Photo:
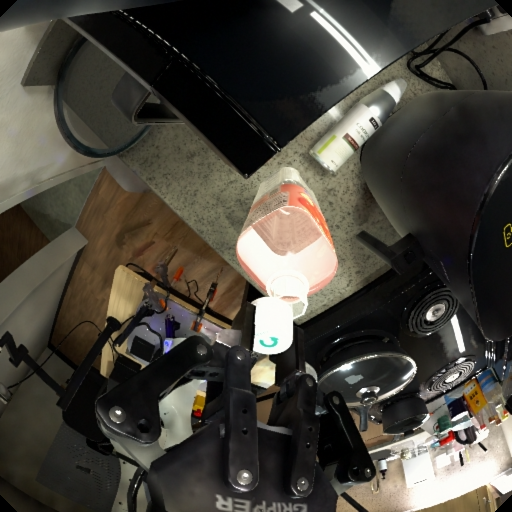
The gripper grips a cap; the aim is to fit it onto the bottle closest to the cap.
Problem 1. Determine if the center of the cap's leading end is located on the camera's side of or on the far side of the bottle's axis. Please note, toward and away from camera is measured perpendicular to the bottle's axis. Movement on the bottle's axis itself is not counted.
far side

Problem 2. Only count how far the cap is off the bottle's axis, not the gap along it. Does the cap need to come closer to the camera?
Yes.

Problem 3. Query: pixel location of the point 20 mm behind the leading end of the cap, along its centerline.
(267, 336)

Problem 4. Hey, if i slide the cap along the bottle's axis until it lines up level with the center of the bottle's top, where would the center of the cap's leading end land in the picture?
(270, 308)

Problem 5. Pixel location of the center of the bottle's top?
(289, 307)

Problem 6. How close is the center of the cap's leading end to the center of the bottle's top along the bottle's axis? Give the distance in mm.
6 mm

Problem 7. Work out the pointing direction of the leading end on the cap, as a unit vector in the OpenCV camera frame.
[0.10, -0.49, 0.87]

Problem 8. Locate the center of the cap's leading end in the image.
(269, 314)

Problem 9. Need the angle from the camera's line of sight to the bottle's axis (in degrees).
42.0°
